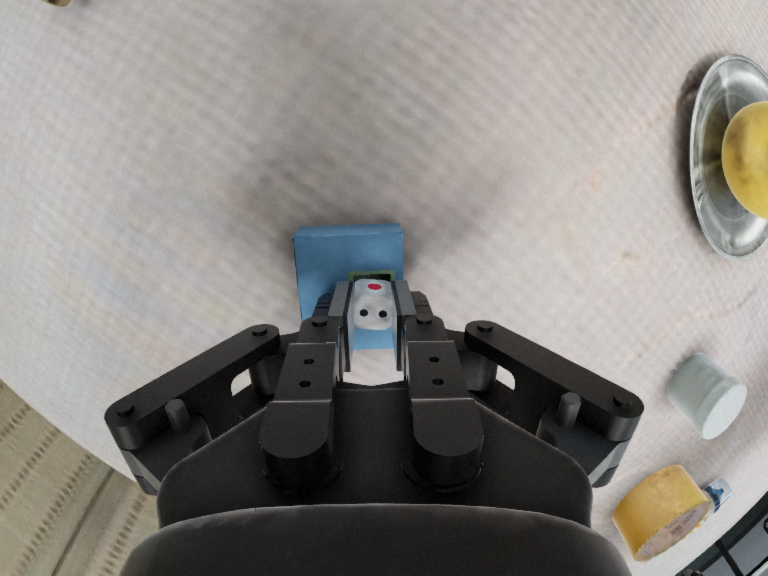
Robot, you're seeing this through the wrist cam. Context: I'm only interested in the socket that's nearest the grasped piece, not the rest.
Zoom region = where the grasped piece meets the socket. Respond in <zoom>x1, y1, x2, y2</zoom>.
<zoom>310, 240, 410, 340</zoom>
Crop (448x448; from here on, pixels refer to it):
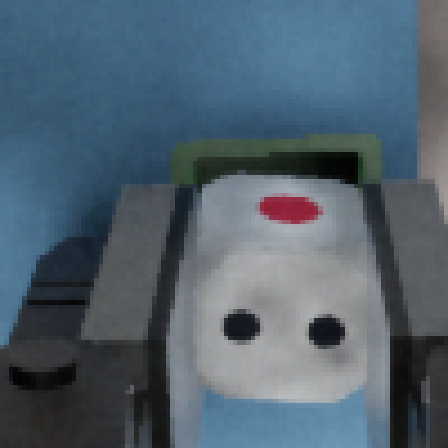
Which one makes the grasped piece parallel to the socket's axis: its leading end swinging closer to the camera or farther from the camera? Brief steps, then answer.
If it were straight, the grasped piece would be seen about 23° from end-on
It's seen about 28° from end-on
Its back end leans 28 - 23 = 5° farther from the camera, so its leading end points closer to the camera
Answer: farther
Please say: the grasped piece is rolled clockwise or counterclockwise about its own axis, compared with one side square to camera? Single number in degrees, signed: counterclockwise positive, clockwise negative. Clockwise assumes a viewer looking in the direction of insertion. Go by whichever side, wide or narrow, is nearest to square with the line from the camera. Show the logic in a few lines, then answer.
Across its leading end, its midline runs from (197, 243) to (364, 253)
Square to the camera, that would run from (197, 251) to (364, 245)
So it's rolled about 6° clockwise
Answer: -6
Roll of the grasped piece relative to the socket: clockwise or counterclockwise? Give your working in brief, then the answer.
Across its leading end, its midline runs from (197, 243) to (364, 253)
Matched to the socket, that would run from (197, 251) to (364, 245)
So it's rolled about 6° clockwise
Answer: clockwise
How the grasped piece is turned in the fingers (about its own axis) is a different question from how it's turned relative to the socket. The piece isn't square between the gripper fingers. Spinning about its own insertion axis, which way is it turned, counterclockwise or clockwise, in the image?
clockwise
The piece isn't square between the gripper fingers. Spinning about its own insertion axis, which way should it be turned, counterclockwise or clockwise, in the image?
counterclockwise
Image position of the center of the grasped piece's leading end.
(281, 248)
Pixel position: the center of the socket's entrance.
(279, 235)
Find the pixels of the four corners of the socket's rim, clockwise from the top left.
(188, 157), (364, 150), (367, 310), (197, 317)
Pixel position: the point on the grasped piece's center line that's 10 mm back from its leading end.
(282, 299)
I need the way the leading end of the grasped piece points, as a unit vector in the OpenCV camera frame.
[-0.04, -0.45, 0.89]
